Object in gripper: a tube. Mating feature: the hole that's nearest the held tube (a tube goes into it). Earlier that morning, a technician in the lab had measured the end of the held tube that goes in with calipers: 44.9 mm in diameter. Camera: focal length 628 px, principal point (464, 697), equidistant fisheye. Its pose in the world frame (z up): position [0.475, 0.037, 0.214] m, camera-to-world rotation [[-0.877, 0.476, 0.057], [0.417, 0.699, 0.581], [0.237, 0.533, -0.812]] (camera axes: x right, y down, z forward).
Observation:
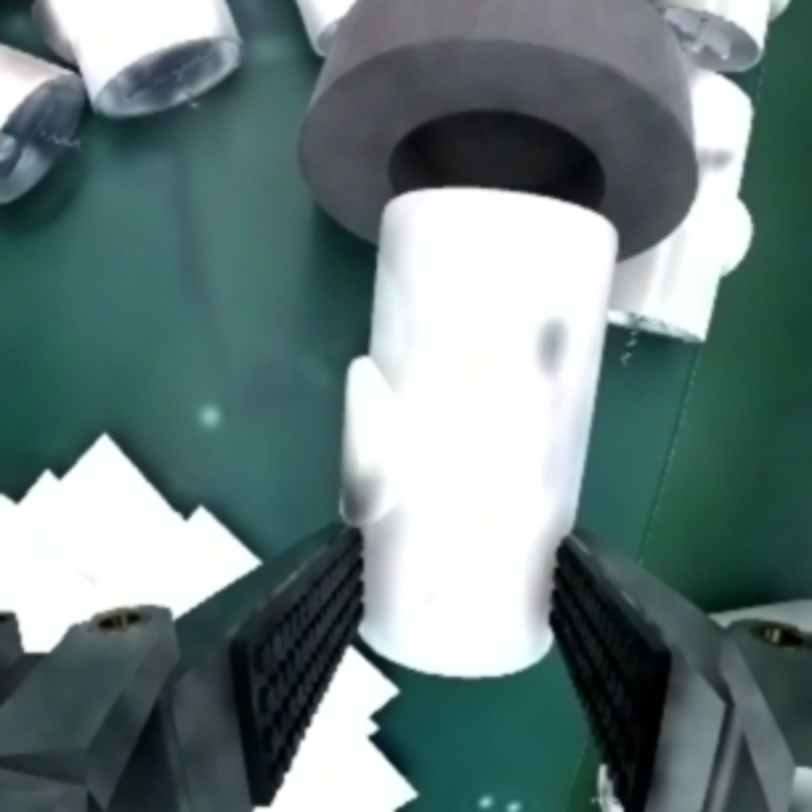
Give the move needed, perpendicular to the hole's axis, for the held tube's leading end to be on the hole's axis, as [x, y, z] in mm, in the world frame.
[1.7, 2.9, -7.3]

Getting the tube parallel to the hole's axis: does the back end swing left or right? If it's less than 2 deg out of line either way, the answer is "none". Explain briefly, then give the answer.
Leading end at (502, 210)
50 mm back along its center line: (474, 447)
If it were straight, that would be at (478, 441)
The difference has a component of 2.3 px left
At about 5.36 px/mm, that's 2.3 / 5.36 = 0.4 mm
Its back end leans asin(0.4 / 50) = 0° that way
Answer: none

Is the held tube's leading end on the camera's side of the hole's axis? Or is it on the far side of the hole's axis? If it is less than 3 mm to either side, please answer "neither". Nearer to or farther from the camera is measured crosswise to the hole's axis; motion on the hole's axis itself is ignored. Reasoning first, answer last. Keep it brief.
Leading end at (502, 210), hole at (496, 181)
Gap along the axis ≈ 14.5 mm
Pushed straight in, it lands at (507, 160)
Its miss has a component of 22.5 px towards the camera
Scale that way ≈ 2.88 px/mm
Offset = 22.5 / 2.88 = 7.8 mm
Answer: Camera's side

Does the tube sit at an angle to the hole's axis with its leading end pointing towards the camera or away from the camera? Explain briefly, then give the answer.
If it were straight, the tube would be seen about 52° from end-on
It's seen about 79° from end-on
Its back end leans 79 - 52 = 27° away from the camera, so its leading end points towards the camera
Answer: Towards

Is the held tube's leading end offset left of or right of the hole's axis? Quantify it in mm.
Right, 1.9 mm

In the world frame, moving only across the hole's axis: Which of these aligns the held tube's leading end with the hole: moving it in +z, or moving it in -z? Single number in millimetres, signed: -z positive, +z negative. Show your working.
Move right ≈ -1.9 mm, along [-0.83, 0.50, 0.26]
Move away from the camera ≈ 7.8 mm, along [0.02, 0.49, -0.87]
z: -1.9 × 0.26 + 7.8 × -0.87 = -7.3 mm
Answer: +7.3

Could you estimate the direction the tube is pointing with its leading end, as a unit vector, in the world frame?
[-0.52, -0.86, 0.02]
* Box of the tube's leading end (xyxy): [388, 183, 615, 233]
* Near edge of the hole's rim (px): (503, 110)
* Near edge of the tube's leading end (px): (505, 186)
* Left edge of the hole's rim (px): (387, 175)
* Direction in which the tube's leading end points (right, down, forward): [0.10, -0.83, -0.55]
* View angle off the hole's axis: 49 deg
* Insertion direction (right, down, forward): [0.10, -0.99, -0.11]
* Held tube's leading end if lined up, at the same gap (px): (490, 231)
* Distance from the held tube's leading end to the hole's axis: 8.0 mm
